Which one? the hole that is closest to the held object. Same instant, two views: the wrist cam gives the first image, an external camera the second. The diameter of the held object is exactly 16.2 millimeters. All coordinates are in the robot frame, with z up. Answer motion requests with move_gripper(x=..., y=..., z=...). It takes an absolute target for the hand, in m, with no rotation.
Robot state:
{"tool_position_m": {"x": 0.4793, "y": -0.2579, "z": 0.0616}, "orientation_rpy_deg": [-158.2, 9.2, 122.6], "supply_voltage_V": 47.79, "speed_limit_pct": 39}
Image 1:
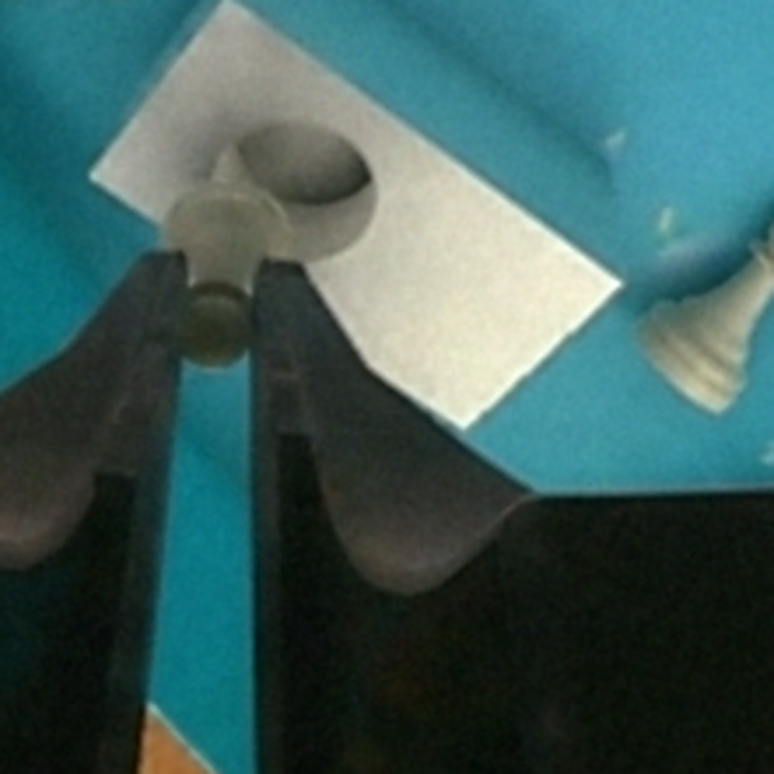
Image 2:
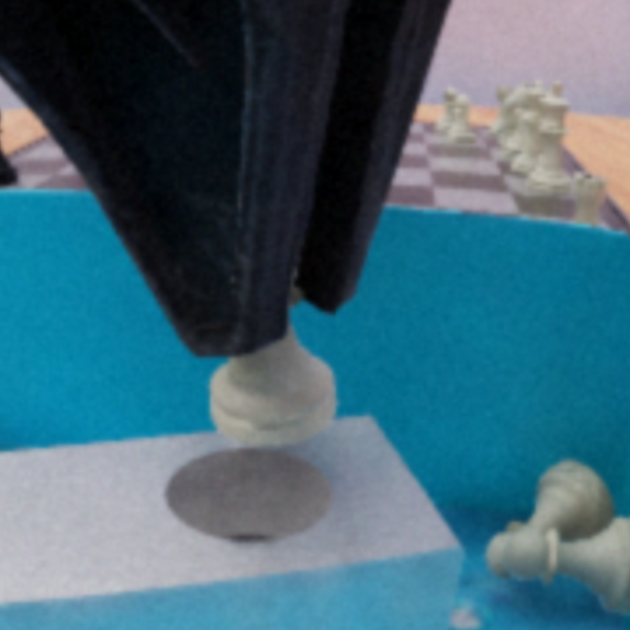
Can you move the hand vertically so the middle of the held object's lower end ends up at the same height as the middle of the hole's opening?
move_gripper(x=0.4793, y=-0.2579, z=0.0539)
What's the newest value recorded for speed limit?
39%
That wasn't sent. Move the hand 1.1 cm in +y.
move_gripper(x=0.4793, y=-0.2469, z=0.0616)
